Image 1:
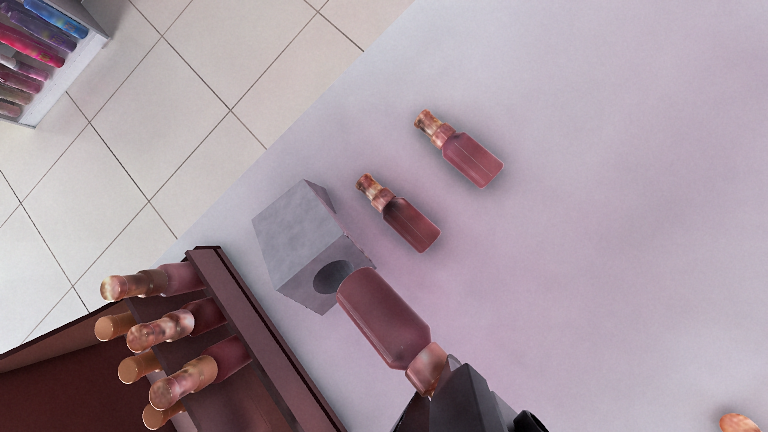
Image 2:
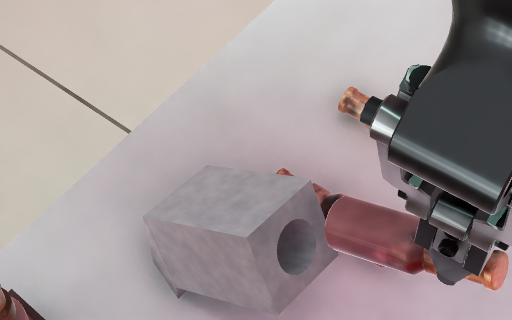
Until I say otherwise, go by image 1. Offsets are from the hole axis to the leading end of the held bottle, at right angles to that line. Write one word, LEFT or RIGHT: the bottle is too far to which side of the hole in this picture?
RIGHT

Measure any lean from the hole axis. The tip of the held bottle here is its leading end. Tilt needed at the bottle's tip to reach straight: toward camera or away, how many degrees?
Away, 12°

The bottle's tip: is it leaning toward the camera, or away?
toward

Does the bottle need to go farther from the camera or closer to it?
Farther from the camera, by 9.7 mm.

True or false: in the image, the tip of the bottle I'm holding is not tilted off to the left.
False

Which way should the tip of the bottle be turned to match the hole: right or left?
Right

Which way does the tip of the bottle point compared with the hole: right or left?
Left
